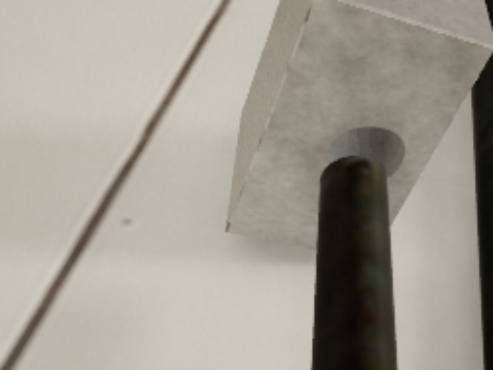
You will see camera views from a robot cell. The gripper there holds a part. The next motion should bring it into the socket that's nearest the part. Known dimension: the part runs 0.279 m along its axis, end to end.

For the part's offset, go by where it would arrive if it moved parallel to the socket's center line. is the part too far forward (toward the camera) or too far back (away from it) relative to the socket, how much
too far forward, 5.6 mm

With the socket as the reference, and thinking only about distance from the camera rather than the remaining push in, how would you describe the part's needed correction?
Further from the camera

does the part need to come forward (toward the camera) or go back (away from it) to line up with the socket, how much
back, 5.6 mm

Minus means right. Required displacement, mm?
-3.7 mm

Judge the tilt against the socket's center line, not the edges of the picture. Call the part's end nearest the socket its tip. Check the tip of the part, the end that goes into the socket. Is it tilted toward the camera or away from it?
Away from it

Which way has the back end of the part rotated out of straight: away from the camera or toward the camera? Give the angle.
Toward the camera, 5°
